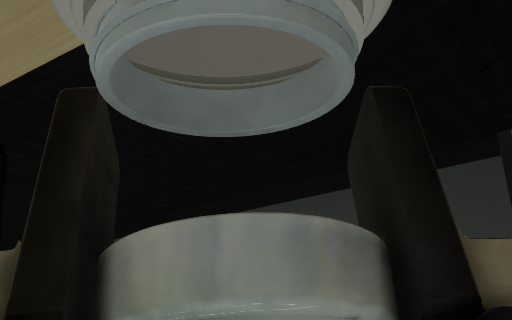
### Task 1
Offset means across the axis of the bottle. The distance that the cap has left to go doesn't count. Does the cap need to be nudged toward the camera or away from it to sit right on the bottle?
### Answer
Toward it
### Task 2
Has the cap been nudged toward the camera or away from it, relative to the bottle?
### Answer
Away from it
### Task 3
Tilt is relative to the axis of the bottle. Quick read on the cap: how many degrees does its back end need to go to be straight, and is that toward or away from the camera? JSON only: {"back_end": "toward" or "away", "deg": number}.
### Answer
{"back_end": "away", "deg": 9}
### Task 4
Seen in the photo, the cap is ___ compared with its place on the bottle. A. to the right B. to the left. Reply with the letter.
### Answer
A
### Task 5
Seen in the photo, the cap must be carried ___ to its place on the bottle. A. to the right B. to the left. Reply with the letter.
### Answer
B
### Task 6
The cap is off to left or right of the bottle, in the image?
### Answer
Right
